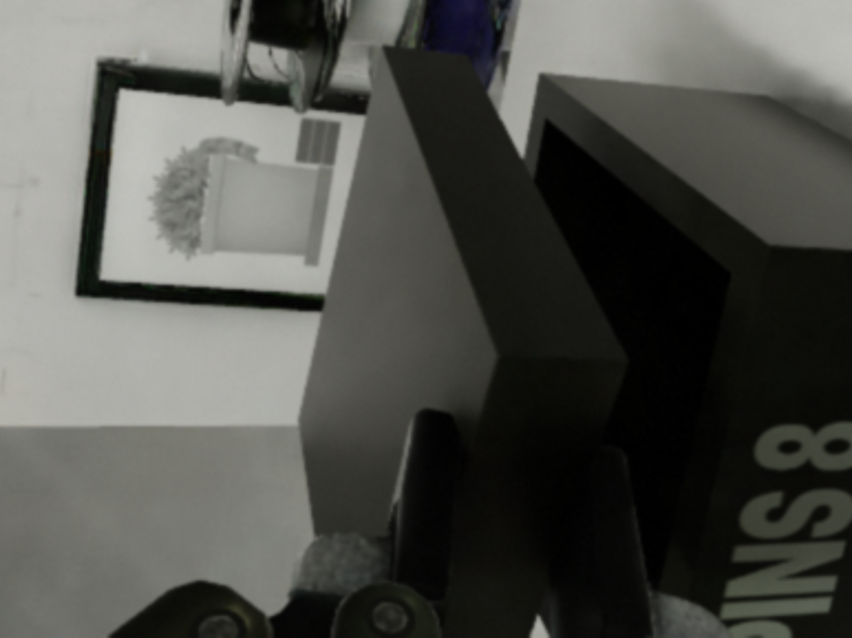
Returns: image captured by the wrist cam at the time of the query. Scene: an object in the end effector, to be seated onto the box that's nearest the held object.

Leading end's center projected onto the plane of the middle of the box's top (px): [567, 400]

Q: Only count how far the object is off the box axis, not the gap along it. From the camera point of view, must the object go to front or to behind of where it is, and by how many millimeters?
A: To front, 6.5 mm

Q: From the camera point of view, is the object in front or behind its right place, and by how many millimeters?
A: Behind, 6.5 mm
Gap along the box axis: 21.0 mm

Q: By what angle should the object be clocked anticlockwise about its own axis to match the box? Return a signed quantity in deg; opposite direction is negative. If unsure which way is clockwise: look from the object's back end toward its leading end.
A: 11.5

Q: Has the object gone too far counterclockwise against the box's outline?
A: No
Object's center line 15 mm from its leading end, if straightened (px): [389, 400]
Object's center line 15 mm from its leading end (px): [389, 398]
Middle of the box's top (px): [580, 387]
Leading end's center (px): [465, 400]

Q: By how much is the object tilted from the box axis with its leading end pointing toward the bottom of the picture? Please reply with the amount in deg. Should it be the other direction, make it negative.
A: 1.3
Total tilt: 1.3 degrees
